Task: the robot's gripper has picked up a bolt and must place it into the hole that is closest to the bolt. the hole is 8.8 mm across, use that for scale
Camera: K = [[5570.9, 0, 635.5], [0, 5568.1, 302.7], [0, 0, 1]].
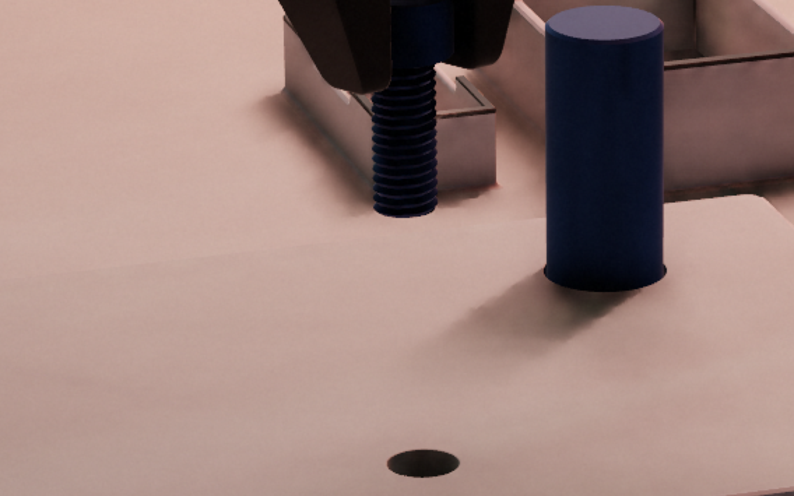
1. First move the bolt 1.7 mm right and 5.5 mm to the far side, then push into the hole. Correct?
No. That move goes the wrong way. Move the bolt 1.7 mm right and 5.5 mm to the near side. Then push it straight in.
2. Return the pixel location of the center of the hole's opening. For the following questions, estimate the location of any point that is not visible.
(423, 462)
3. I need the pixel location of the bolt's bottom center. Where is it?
(405, 208)
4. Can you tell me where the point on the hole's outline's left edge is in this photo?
(387, 463)
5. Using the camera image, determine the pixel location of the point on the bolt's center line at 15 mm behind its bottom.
(403, 94)
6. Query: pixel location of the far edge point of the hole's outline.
(422, 449)
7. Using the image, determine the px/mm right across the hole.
7.9
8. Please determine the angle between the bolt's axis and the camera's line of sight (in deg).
70.2
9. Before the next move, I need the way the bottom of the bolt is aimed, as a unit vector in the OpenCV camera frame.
[0.00, 0.93, 0.36]
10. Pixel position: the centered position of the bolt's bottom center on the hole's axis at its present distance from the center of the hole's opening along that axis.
(419, 223)
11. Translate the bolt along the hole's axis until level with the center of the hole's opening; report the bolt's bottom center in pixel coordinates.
(409, 446)
